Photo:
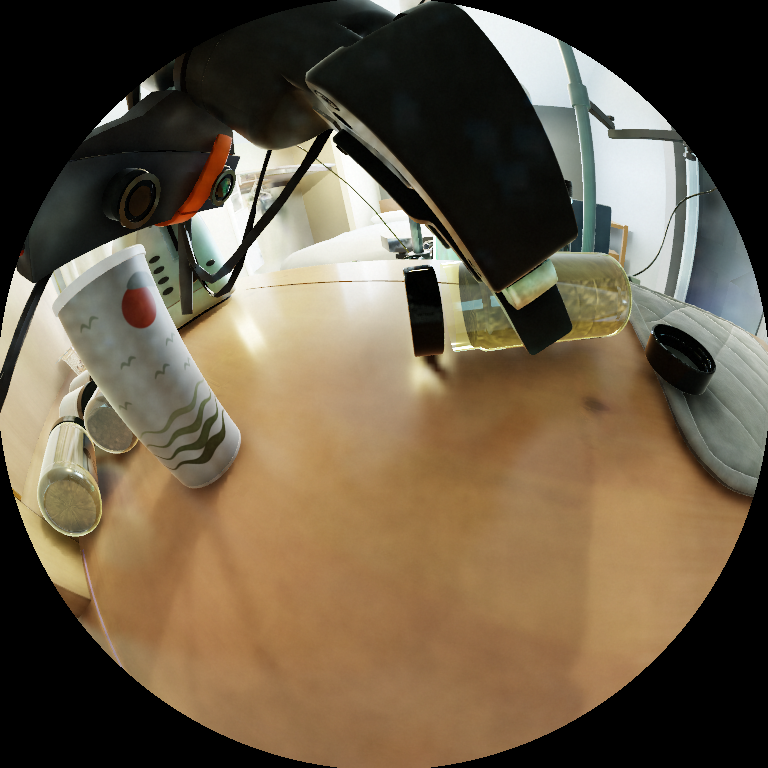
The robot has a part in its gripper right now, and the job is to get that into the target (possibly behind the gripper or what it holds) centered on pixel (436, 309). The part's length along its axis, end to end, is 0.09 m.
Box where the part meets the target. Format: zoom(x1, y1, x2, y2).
zoom(380, 150, 680, 450)
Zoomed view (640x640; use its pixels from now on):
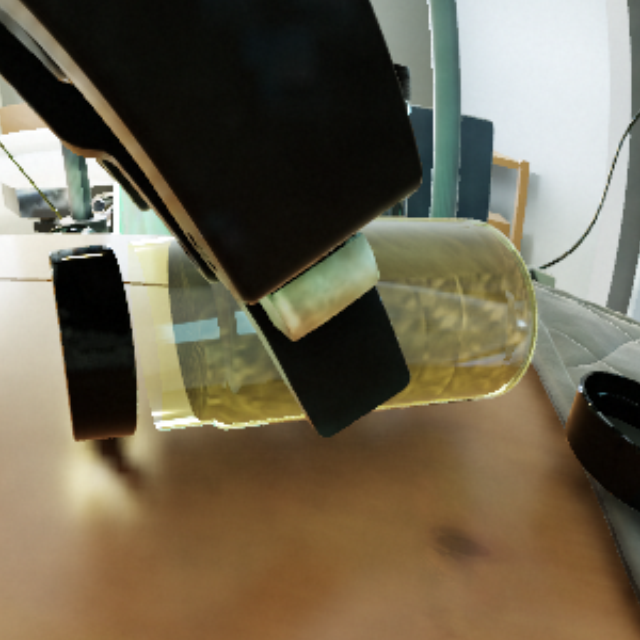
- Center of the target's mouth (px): [120, 339]
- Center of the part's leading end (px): [144, 336]
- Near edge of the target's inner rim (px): [132, 338]
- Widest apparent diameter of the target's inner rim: 182 px
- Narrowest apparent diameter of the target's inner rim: 21 px
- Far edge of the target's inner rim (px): [112, 340]
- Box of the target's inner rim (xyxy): [106, 248, 137, 429]
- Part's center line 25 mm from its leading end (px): [258, 322]
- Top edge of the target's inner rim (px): [108, 249]
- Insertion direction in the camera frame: [-0.99, 0.11, 0.12]
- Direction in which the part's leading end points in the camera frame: [-0.97, 0.13, 0.18]
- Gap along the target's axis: 3.8 mm
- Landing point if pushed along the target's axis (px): [126, 337]

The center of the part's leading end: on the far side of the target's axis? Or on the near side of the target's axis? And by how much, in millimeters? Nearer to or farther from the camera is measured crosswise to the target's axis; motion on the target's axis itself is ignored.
Hard to tell from this view: somewhere between 26.0 mm to the near side and 7.0 mm to the near side. I'd look again from closer, or from another side.

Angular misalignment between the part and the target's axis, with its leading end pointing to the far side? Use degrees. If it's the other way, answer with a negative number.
3

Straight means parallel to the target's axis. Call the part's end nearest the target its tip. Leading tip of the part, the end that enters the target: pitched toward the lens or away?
Away
